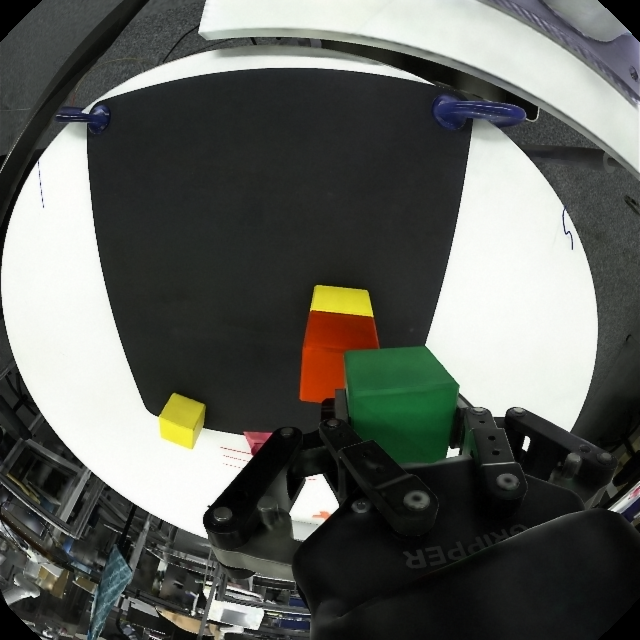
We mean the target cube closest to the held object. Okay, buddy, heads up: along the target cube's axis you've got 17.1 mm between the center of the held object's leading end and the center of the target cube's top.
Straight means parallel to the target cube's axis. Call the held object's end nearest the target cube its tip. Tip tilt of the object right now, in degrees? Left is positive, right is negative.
+4°
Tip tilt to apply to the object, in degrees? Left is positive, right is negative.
-4°
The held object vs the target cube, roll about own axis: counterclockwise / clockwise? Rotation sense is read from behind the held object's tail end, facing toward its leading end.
Counterclockwise
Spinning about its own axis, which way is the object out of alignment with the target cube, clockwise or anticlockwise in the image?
It's out anticlockwise.
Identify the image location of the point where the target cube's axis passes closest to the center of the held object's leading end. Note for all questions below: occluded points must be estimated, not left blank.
(337, 398)
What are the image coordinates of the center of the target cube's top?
(337, 380)
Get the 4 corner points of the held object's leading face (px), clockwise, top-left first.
(343, 350), (427, 345), (420, 414), (345, 421)
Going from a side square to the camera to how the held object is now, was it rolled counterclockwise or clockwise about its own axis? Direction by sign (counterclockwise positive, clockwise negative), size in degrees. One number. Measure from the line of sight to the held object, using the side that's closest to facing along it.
-20
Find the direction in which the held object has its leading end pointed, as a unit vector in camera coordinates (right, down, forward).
[0.02, -0.27, 0.96]
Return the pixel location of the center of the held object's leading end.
(385, 385)
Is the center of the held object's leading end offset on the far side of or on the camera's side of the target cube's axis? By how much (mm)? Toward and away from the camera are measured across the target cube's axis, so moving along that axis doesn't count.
8.1 mm to the camera's side
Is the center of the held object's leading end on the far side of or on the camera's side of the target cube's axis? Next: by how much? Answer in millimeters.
8.1 mm to the camera's side
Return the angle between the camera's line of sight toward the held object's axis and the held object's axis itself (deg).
31
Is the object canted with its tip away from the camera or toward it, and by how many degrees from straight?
Tip away from the camera, 14°
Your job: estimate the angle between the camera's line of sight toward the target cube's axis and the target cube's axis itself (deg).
42
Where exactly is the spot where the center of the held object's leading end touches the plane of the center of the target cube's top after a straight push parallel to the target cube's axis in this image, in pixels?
(382, 367)
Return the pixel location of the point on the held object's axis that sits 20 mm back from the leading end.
(392, 402)
